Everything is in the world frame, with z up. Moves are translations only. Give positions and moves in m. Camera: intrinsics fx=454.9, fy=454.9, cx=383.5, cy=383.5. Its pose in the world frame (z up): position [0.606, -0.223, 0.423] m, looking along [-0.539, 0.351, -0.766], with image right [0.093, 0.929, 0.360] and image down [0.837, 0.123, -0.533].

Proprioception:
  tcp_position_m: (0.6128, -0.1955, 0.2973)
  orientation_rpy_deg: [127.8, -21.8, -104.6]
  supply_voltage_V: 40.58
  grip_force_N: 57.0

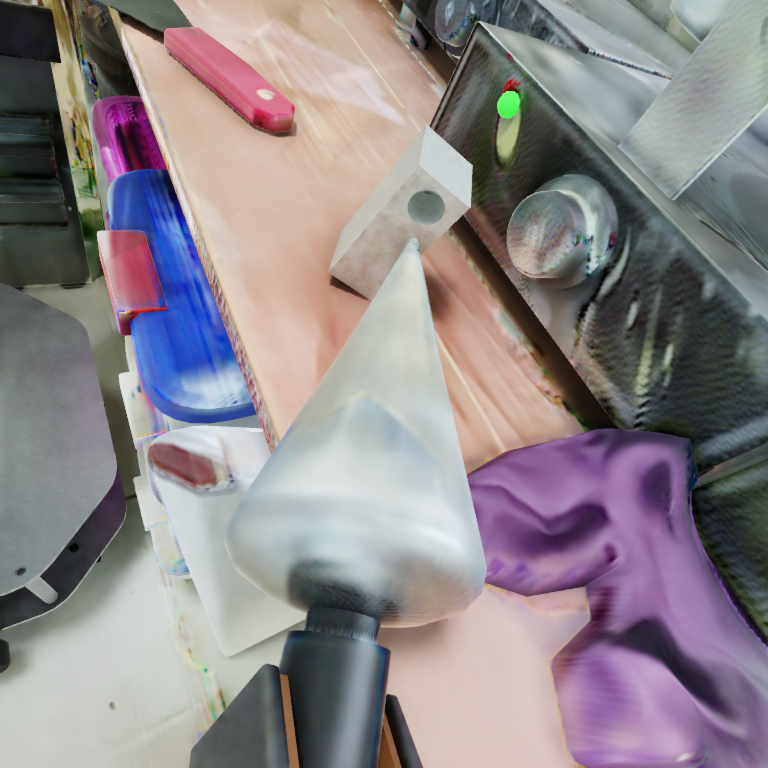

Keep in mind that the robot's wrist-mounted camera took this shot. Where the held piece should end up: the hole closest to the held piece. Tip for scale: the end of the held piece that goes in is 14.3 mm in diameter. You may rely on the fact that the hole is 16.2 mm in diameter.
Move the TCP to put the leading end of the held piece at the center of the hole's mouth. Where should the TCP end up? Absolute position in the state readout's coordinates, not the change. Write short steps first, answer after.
Now at (0.6128, -0.1955, 0.2973)
Move by (-0.0061, 0.0010, 0.0123)
x: 0.6128 - 0.0061 = 0.6067
y: -0.1955 + 0.0010 = -0.1945
z: 0.2973 + 0.0123 = 0.3096
Final answer: (0.6067, -0.1945, 0.3096)
